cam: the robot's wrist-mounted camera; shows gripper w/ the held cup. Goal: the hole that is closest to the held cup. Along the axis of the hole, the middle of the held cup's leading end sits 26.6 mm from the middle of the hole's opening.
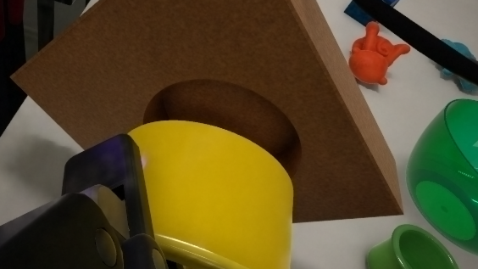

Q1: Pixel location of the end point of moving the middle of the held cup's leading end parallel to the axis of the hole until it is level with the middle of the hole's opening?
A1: [218, 130]

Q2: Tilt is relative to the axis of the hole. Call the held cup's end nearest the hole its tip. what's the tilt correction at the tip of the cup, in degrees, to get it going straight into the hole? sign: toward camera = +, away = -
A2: -7°

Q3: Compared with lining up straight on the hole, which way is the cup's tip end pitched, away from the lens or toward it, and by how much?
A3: Toward the lens, 7°

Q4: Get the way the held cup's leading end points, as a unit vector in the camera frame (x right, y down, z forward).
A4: [0.30, -0.74, 0.60]

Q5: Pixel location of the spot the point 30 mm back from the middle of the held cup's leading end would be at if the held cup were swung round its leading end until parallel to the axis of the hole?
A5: [177, 240]

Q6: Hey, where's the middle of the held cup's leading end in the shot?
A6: [202, 174]

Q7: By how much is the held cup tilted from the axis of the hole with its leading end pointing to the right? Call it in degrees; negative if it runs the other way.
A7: -4

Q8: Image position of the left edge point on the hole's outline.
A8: [143, 118]

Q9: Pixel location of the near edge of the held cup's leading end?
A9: [220, 124]

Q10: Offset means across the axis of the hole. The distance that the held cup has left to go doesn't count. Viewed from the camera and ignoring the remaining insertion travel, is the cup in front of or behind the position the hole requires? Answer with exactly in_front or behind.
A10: in_front

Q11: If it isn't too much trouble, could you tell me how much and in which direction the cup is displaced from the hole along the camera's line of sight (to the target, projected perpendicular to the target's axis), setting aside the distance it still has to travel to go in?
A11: 10.6 mm toward the camera

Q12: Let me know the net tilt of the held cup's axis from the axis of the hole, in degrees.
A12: 8°
